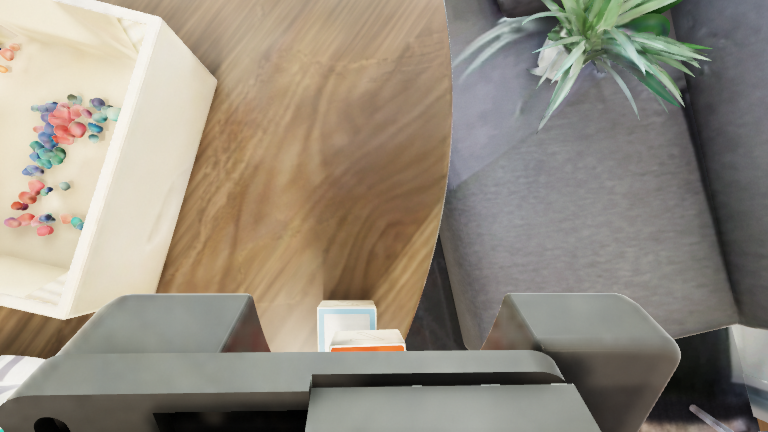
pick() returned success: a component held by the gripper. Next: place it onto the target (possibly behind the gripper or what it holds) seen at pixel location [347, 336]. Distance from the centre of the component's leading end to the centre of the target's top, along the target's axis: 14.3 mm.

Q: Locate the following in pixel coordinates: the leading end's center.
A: x=367, y=363
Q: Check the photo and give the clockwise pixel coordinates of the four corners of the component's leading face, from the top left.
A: x=334, y=330, x=398, y=328, x=400, y=395, x=335, y=399
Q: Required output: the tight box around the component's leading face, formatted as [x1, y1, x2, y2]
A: [334, 328, 400, 399]
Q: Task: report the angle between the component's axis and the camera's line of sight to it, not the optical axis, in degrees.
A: 17°
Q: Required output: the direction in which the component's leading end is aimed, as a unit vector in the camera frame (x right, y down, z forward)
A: [-0.05, 0.08, 1.00]
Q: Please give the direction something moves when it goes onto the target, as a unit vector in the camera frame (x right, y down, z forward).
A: [-0.06, 0.07, 1.00]
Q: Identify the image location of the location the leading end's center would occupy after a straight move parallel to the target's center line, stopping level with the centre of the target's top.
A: x=367, y=353
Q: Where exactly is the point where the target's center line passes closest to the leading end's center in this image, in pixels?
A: x=345, y=344
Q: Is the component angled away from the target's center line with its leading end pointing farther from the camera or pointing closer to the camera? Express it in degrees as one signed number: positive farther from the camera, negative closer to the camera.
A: 0
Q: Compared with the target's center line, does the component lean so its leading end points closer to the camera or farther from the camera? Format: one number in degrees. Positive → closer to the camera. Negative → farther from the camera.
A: 0
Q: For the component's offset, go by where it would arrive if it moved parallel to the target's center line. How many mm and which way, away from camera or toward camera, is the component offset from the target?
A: 7.8 mm away from the camera.
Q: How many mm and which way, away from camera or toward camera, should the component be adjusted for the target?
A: 7.8 mm toward the camera.
